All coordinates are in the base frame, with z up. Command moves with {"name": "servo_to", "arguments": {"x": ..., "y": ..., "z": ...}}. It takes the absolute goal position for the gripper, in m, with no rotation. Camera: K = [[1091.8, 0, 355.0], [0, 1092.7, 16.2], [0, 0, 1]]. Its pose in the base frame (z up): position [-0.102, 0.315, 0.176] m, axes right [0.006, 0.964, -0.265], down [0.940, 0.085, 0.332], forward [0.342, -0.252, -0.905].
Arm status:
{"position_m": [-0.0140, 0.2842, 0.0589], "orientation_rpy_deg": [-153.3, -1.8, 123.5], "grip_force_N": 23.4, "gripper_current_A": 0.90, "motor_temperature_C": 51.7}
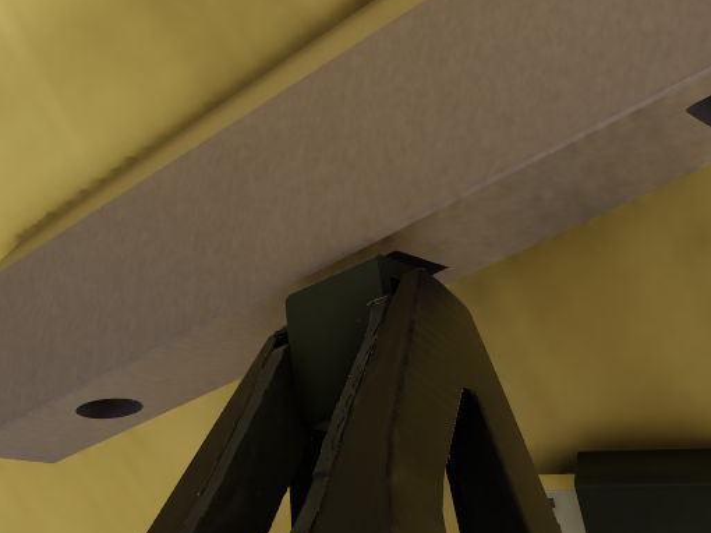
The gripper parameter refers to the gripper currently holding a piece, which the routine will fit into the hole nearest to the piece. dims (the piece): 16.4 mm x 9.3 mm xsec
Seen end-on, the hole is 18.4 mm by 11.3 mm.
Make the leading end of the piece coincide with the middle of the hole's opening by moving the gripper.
{"name": "servo_to", "arguments": {"x": -0.0082, "y": 0.2853, "z": 0.0497}}
